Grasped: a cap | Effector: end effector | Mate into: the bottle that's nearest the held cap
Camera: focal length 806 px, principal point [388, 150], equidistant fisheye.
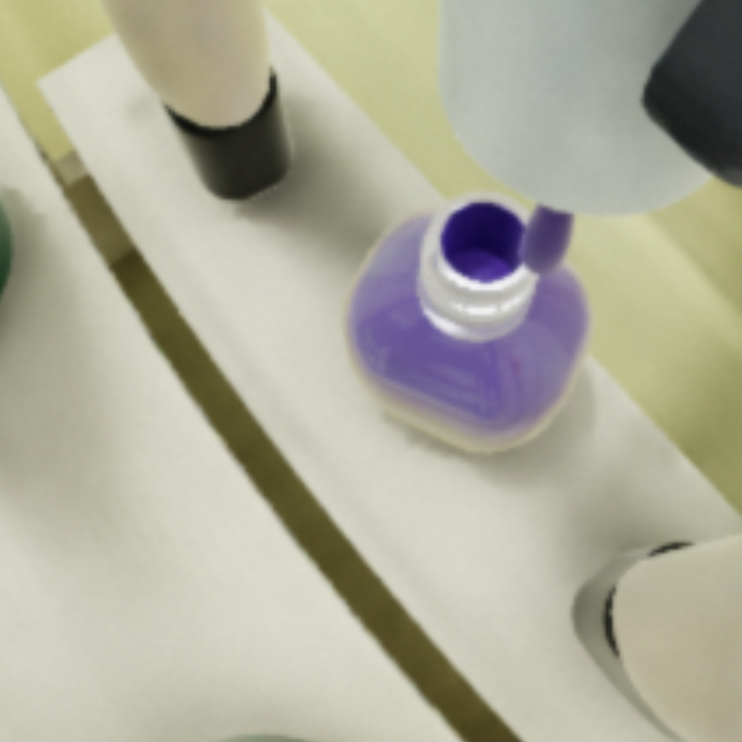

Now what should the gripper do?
Tilt the cap's top 2.5° to the far side, pivoting on its leading end. Move the cap 5.5 mm left and 6.2 mm to the far side. Then push it straight in.
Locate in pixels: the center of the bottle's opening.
[484, 241]
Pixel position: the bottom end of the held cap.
[540, 259]
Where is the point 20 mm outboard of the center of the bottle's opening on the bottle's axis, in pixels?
[504, 138]
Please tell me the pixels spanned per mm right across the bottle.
9.7
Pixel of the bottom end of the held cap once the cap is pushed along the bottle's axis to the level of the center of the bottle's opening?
[522, 309]
